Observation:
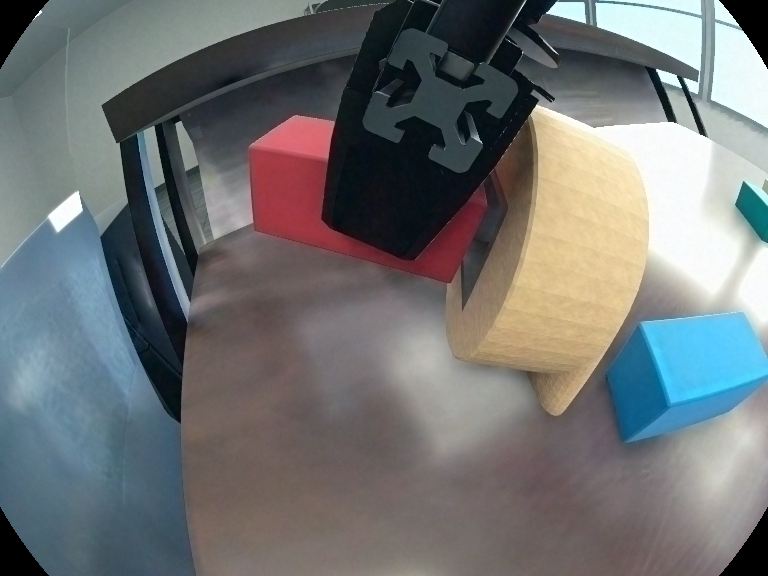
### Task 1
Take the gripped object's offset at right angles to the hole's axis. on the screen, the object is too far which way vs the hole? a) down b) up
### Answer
b

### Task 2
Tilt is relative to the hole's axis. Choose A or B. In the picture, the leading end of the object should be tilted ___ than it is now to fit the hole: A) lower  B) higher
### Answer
B

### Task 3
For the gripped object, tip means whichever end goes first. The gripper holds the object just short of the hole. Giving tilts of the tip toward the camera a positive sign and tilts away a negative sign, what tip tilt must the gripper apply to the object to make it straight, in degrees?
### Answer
+2°

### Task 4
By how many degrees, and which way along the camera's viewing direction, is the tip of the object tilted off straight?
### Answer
2° away from the camera
